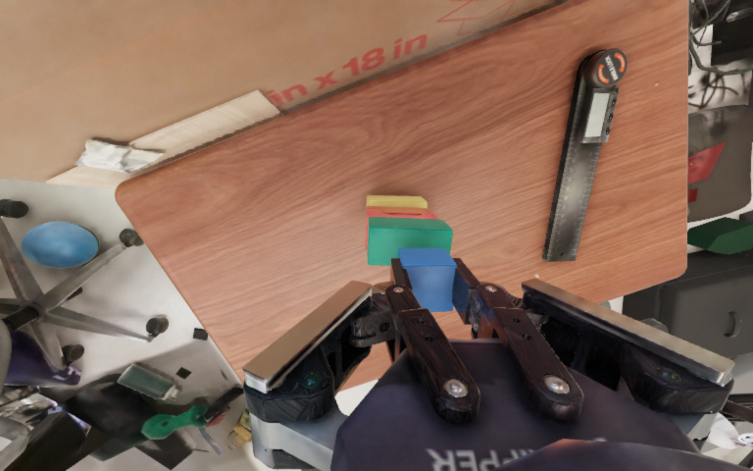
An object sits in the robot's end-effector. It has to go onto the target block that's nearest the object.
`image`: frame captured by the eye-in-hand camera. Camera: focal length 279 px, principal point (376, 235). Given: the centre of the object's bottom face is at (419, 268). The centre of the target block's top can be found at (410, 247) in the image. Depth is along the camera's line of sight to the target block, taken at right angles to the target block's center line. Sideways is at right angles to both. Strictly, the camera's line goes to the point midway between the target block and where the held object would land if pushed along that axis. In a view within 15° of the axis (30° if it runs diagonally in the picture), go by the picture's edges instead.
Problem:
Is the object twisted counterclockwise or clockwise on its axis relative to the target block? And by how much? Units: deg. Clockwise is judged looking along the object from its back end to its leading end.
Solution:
3 degrees counterclockwise
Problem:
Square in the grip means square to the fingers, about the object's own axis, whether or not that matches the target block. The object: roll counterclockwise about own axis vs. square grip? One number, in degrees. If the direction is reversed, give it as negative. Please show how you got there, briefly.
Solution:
Across its leading end, its midline runs from (396, 268) to (442, 268)
Square in the fingers, that would run from (396, 268) to (442, 268)
So it's rolled about 0°
So: 0
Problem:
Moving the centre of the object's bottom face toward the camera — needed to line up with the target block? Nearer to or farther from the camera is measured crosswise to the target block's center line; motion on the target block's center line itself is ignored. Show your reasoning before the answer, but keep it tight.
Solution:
Leading end at (419, 268), target block at (410, 247)
Gap along the axis ≈ 19.0 mm
Pushed straight on, it lands at (414, 257)
Its miss has a component of 10.3 px away from the camera
Scale that way ≈ 1.29 px/mm
Offset = 10.3 / 1.29 = 8.0 mm
So: Yes
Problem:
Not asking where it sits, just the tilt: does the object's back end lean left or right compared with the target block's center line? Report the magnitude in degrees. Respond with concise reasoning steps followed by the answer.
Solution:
Leading end at (419, 268)
20 mm back along its center line: (425, 282)
If it were straight, that would be at (427, 283)
The difference has a component of 0.6 px left
At about 1.72 px/mm, that's 0.6 / 1.72 = 0.3 mm
Its back end leans asin(0.3 / 20) = 1° that way, so its leading end points right
So: 1 degree left
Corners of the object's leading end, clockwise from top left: (397, 247), (444, 247), (441, 288), (396, 288)
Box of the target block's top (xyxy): [367, 226, 454, 267]
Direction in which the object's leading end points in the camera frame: [-0.03, -0.29, 0.96]
